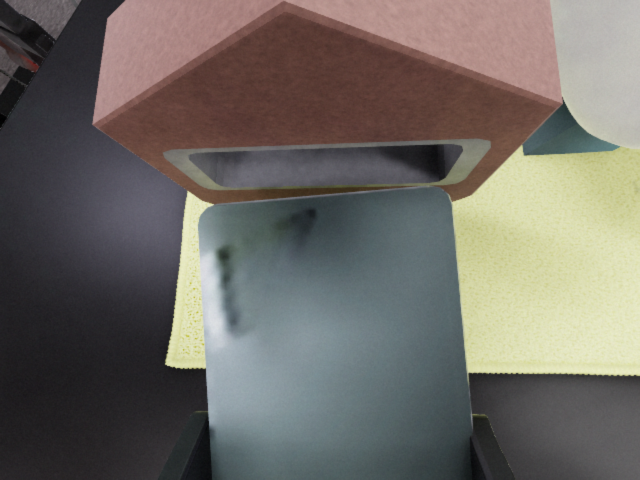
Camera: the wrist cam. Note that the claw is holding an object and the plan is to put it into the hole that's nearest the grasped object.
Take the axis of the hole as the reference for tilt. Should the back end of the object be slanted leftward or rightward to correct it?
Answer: It should be slanted leftward.

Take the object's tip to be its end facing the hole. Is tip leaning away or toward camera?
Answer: toward

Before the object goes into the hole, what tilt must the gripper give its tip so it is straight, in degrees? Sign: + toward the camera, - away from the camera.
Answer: -8°

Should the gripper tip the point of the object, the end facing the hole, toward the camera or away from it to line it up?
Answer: Away from it

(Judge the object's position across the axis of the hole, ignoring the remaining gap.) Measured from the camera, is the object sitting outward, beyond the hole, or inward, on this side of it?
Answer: Outward
